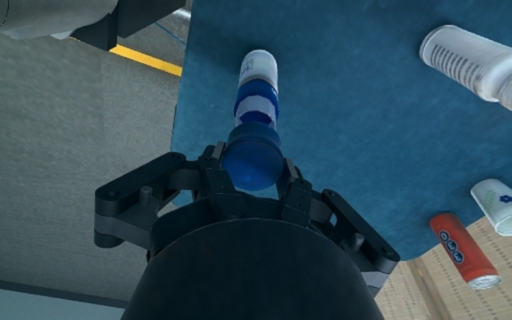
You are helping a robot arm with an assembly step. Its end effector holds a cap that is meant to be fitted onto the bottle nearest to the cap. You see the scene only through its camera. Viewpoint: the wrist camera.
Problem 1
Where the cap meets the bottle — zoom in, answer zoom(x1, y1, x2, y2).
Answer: zoom(200, 80, 330, 210)
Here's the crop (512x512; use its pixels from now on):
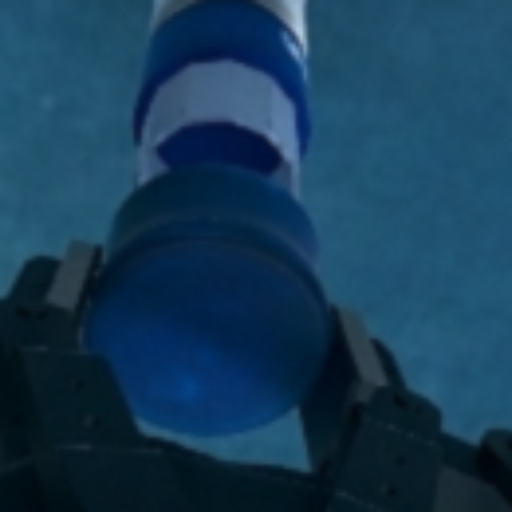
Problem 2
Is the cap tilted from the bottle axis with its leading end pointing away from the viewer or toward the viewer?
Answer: Away
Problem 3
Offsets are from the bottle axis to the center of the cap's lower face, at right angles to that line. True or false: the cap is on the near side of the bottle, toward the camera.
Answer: False
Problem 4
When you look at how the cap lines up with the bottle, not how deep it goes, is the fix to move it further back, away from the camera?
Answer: No
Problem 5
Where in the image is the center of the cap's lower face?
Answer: (211, 260)
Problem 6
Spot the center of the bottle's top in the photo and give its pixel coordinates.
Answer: (217, 190)
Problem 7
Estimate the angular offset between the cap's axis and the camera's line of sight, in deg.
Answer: 30°
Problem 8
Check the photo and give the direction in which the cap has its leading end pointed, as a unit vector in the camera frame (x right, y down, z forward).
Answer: [0.03, -0.54, 0.84]
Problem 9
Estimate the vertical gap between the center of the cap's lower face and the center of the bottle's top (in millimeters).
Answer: 23.7 mm
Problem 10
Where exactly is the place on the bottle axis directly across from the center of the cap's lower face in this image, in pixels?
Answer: (213, 248)
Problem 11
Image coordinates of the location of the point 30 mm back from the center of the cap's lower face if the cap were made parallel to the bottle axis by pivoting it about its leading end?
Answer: (205, 351)
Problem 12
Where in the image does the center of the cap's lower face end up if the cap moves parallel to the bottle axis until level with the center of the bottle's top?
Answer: (215, 201)
